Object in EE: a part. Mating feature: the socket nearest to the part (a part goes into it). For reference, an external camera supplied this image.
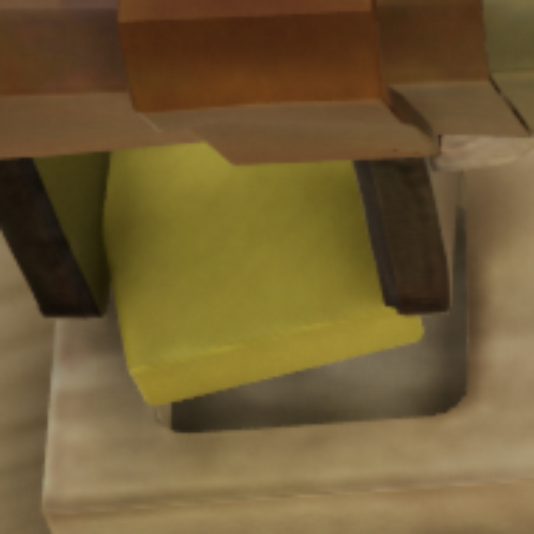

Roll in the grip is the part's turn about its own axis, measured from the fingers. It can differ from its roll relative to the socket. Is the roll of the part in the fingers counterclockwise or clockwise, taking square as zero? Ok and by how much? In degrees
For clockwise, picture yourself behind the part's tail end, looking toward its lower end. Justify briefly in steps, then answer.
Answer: Across its lower end, its midline runs from x=126, y=295 to x=399, y=228
Square in the fingers, that would run from x=124, y=265 to x=402, y=258
So it's rolled about 14° counterclockwise
So: counterclockwise, 14°
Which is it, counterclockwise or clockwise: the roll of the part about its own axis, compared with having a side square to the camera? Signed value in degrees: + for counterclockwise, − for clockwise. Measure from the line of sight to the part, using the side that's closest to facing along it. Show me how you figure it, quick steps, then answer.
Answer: Across its lower end, its midline runs from x=126, y=295 to x=399, y=228
Square to the camera, that would run from x=131, y=314 to x=393, y=209
So it's rolled about 9° clockwise
So: -9
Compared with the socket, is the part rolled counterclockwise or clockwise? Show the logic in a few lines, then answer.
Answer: Across its lower end, its midline runs from x=126, y=295 to x=399, y=228
Matched to the socket, that would run from x=124, y=271 to x=402, y=251
So it's rolled about 11° counterclockwise
So: counterclockwise
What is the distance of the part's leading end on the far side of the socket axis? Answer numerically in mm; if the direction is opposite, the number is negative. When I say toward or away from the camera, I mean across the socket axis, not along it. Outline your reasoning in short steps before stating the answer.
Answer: Lower end at x=263, y=261, socket at x=312, y=290
Gap along the axis ≈ 5.6 mm
Pushed straight in, it lands at x=271, y=289
Its miss has a component of 12.0 px away from the camera
Scale that way ≈ 7.17 px/mm
Offset = 12.0 / 7.17 = 1.7 mm
So: 1.7
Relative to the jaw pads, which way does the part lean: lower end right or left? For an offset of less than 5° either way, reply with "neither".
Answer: neither
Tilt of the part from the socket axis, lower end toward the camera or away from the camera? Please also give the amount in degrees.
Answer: away, 8°
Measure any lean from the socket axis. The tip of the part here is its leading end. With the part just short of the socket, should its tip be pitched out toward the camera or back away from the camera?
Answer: Out toward the camera
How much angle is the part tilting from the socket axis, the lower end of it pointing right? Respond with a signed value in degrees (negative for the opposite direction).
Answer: 3
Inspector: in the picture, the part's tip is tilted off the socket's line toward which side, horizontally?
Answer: Right
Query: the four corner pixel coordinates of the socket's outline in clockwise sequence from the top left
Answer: x=165, y=172, x=465, y=153, x=469, y=414, x=151, y=435
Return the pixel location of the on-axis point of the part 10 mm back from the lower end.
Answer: x=247, y=222
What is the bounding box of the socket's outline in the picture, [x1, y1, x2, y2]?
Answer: [151, 153, 469, 435]
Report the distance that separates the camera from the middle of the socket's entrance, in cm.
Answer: 34.1 cm
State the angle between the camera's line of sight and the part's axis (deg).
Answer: 28°
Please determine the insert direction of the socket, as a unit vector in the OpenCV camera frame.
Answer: [0.04, 0.54, 0.84]
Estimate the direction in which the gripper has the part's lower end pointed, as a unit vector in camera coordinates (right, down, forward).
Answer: [0.05, 0.40, 0.91]
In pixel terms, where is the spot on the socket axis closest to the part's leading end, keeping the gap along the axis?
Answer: x=305, y=262
